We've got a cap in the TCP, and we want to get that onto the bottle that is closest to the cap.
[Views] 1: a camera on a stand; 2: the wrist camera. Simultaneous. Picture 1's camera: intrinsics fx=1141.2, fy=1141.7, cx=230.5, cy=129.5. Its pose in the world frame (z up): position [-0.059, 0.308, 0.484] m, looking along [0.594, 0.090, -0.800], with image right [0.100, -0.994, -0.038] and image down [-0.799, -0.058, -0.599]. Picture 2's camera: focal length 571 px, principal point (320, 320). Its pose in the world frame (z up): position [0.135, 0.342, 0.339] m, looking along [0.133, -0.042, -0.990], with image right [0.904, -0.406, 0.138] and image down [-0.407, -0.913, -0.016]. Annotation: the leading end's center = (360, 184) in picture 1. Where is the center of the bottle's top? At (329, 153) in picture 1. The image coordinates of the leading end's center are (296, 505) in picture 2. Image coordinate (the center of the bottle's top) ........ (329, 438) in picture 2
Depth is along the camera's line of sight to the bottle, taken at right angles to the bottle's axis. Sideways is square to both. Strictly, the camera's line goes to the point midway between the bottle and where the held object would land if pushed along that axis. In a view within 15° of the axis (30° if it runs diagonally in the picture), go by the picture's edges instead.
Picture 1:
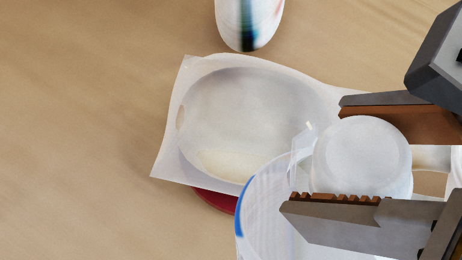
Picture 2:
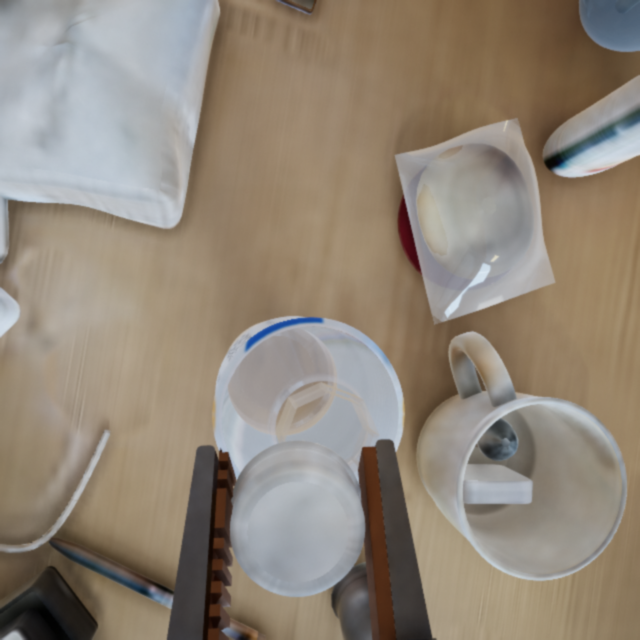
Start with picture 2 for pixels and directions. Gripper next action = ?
Tilt the cap's back end 5° to the right, pivoting on its leading end. Move the cap 1.40 cm to the right and 0.90 cm nearer to the camera. Then guide it straight on.
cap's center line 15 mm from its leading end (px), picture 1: (362, 158)
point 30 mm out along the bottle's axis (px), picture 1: (332, 91)
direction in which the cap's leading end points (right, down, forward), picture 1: [0.07, 0.53, 0.84]
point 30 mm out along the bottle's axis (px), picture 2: (353, 468)
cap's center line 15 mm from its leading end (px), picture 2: (298, 528)
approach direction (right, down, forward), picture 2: [-0.14, 0.02, 0.99]
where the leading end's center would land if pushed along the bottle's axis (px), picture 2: (295, 499)
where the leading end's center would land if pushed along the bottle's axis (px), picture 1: (359, 192)
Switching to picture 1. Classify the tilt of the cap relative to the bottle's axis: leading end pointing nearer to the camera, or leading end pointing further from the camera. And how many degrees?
further, 5°
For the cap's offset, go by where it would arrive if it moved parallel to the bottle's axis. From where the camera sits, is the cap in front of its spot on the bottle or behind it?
in front
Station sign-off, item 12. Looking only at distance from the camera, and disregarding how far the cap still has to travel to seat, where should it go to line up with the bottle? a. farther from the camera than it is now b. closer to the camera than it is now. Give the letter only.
a
